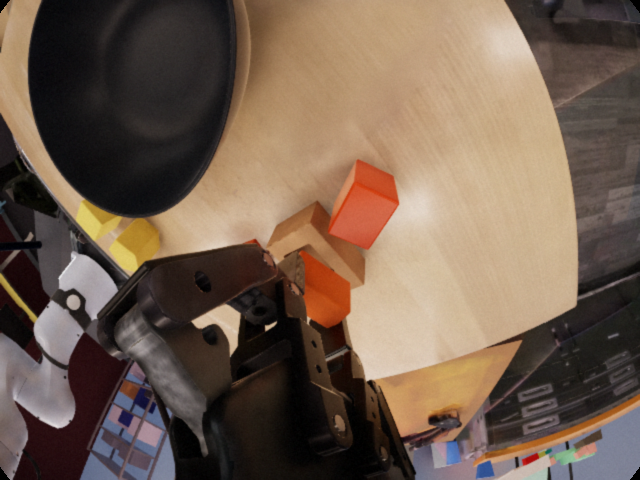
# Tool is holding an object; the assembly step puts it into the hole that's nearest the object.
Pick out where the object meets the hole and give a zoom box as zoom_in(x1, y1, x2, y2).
zoom_in(210, 170, 420, 380)
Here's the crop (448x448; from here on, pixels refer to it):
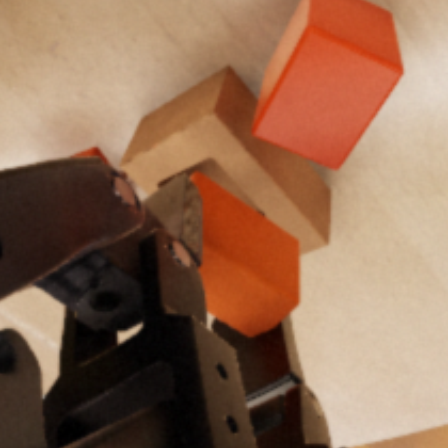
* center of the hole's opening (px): (222, 212)
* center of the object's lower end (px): (230, 227)
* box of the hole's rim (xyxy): [155, 155, 287, 261]
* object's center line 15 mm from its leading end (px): (224, 259)
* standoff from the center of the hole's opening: 20 mm
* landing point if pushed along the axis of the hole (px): (241, 180)
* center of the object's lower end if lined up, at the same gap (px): (211, 259)
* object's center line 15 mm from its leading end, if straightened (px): (221, 266)
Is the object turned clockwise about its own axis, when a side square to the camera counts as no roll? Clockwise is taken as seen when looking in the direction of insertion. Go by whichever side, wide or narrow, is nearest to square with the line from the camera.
yes
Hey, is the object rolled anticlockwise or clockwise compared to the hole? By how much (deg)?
17 degrees anticlockwise
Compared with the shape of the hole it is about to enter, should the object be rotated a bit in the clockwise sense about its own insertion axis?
Yes
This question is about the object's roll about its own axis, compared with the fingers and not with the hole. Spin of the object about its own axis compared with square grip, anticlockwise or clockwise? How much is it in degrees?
20 degrees anticlockwise
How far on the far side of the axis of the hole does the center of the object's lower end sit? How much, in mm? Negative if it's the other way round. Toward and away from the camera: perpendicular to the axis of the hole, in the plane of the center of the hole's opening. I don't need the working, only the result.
-16
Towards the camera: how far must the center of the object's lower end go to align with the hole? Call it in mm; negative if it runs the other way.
-16
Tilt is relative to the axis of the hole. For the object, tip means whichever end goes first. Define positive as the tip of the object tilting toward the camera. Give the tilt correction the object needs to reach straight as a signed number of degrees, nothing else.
12
